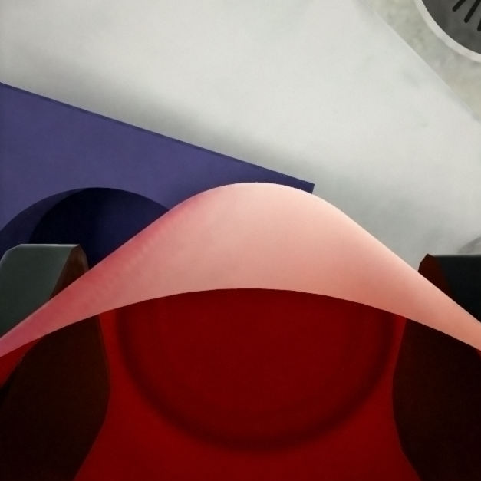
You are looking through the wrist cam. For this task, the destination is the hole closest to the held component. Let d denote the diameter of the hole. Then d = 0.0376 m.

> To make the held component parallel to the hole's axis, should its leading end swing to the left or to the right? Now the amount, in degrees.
12° left
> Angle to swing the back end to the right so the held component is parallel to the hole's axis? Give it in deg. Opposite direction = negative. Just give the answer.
12
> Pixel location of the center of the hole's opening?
(100, 309)
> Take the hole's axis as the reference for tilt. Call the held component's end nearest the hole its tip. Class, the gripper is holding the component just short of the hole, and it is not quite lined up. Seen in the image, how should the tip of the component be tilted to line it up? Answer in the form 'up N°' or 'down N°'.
down 4°
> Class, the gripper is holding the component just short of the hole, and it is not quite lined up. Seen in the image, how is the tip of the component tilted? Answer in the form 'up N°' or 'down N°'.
up 4°
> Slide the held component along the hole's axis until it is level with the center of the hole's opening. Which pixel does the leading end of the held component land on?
(229, 289)
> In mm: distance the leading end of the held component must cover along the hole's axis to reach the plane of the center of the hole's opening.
Hard to tell from nearly end-on: probably 13 to 24 mm. A side view would settle it.
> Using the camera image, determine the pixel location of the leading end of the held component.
(254, 319)
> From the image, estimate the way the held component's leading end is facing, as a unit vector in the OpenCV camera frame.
[0.02, -0.17, 0.99]
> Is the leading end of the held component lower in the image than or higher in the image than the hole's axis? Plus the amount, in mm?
2 mm higher
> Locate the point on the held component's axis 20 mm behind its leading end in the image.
(253, 386)
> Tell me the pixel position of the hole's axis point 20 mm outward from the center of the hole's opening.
(88, 345)
